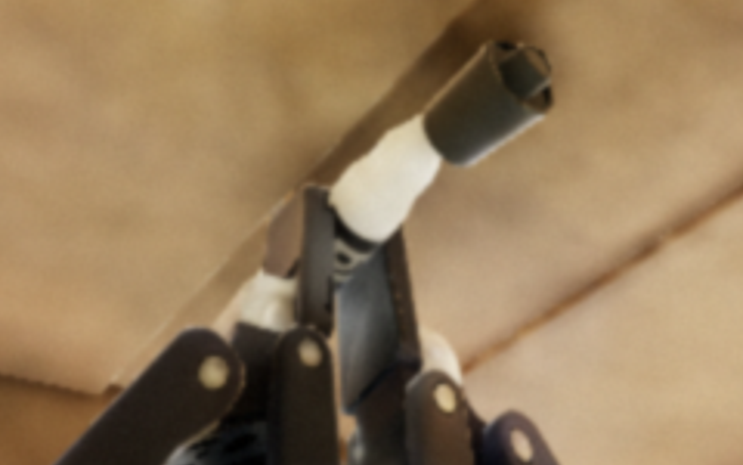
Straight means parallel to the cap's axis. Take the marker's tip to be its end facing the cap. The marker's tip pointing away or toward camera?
away
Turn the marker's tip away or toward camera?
toward
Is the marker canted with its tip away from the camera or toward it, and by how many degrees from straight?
Tip away from the camera, 7°
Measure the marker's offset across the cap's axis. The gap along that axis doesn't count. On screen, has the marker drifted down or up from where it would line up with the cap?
Up
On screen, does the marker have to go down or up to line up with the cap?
Down
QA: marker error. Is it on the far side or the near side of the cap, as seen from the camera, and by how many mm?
Far side, 2 mm
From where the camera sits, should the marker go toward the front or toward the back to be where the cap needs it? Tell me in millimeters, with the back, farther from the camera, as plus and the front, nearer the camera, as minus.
-2 mm
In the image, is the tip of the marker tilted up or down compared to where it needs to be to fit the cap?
up
